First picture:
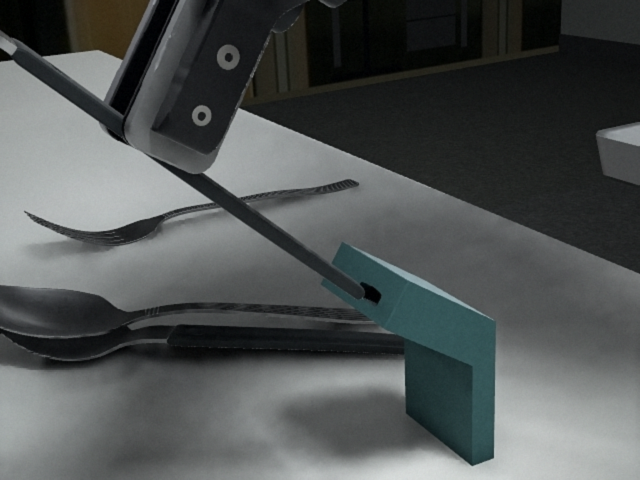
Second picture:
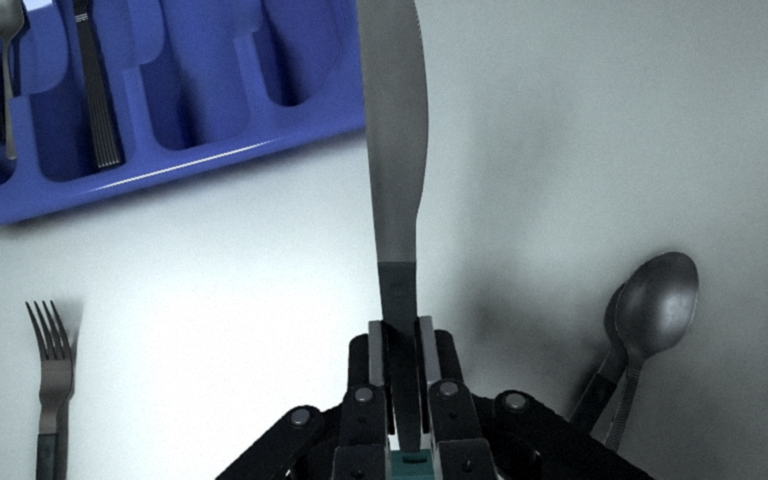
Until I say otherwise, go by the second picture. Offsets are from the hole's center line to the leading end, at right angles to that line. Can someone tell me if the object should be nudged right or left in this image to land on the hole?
It should be nudged right.
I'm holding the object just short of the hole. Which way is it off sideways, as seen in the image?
Left.
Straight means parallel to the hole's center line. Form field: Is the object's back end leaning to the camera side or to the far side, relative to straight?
The back end leans 9° to the camera side.
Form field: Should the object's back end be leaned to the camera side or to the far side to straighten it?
The back end should be leaned 9° to the far side.
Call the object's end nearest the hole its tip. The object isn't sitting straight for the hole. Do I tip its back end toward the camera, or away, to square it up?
Away
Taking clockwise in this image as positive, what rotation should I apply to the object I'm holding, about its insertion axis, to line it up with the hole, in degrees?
-5°
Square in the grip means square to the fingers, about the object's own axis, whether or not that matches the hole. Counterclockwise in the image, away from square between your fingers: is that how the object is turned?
No
